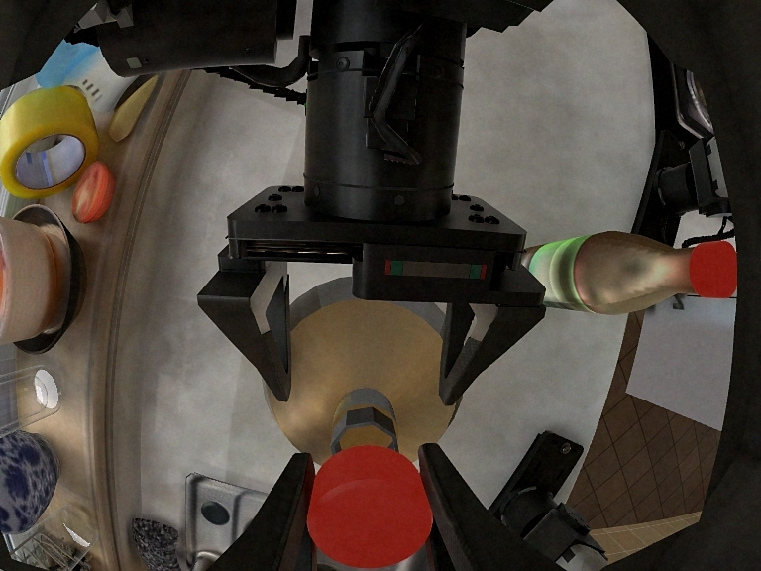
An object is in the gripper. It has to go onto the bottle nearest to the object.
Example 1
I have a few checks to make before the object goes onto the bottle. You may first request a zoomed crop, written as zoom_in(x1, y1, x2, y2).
zoom_in(260, 380, 440, 560)
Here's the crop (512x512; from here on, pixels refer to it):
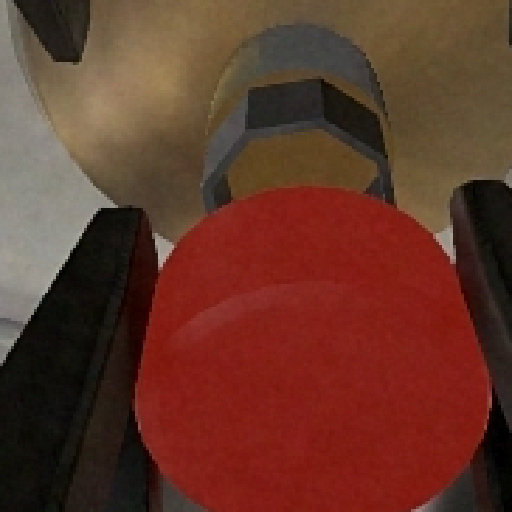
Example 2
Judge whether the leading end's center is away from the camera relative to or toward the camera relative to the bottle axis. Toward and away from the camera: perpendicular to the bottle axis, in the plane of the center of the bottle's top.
toward
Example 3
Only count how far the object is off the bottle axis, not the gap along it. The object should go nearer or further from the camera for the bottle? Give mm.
Further, 2.5 mm.
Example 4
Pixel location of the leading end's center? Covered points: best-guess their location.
(307, 309)
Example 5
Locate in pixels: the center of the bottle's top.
(301, 208)
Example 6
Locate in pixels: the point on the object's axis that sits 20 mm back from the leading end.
(314, 425)
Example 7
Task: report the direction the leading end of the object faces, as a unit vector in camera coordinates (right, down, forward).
[-0.06, -0.01, 1.00]
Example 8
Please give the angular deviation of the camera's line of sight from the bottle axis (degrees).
27 degrees
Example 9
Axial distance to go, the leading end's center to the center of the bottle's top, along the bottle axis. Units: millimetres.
29.3 mm
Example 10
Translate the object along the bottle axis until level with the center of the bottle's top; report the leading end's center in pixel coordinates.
(302, 191)
